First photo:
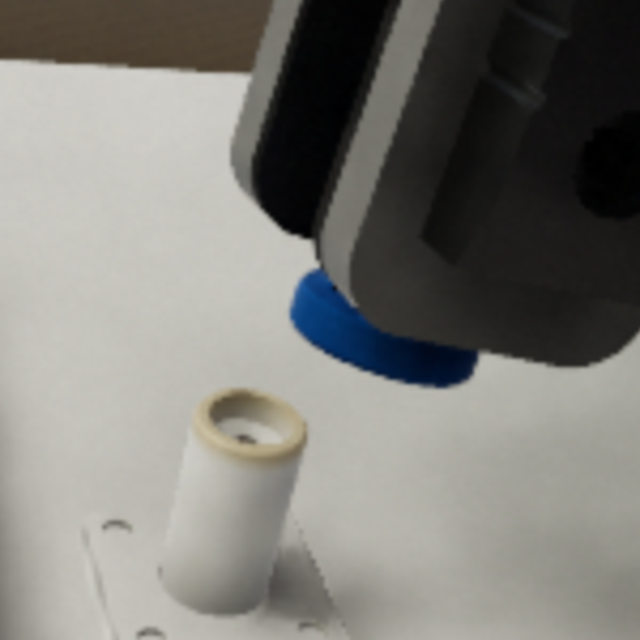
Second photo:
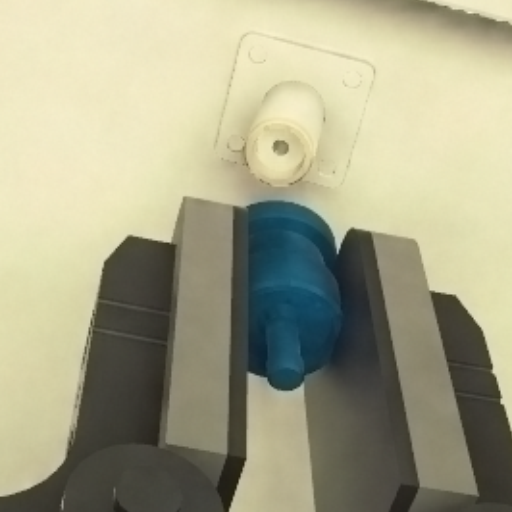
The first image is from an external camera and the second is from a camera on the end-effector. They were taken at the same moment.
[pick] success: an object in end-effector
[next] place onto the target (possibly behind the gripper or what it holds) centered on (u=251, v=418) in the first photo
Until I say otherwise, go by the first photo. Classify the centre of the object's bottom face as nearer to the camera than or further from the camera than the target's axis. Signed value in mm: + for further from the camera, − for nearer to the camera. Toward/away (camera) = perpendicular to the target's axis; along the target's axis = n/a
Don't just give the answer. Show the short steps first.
The first photo: leading end at (378, 349), target at (251, 418)
The second photo: leading end at (274, 246), target at (278, 154)
Let g be the gap along the axis, d the offset away from the first photo's camera, and s the offset to the right in the first photo
s ≈ 7.5 mm
In the first photo it looks 6.9 mm out along the axis: 0.83 g + 0.56 d - 0.02 s = 6.9
In the second photo it looks 2.3 mm across the axis (right is positive): 0.9 d - 0.43 s = 2.3
Solving: g = 4.4 mm, d = 6.1 mm
So: 6.1

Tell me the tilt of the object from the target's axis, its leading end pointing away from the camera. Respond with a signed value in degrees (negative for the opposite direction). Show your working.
If it were straight, the object would be seen about 60° from end-on
It's seen about 73° from end-on
Its back end leans 73 - 60 = 13° further from the camera, so its leading end points nearer to the camera
So: -13
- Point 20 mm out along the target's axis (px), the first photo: (309, 165)
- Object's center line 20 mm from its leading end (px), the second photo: (283, 367)
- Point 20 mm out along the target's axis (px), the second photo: (259, 225)
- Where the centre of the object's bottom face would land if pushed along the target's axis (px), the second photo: (278, 230)
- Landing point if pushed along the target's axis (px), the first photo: (364, 399)

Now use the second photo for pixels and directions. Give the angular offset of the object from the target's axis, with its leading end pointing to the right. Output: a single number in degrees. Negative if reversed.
-11
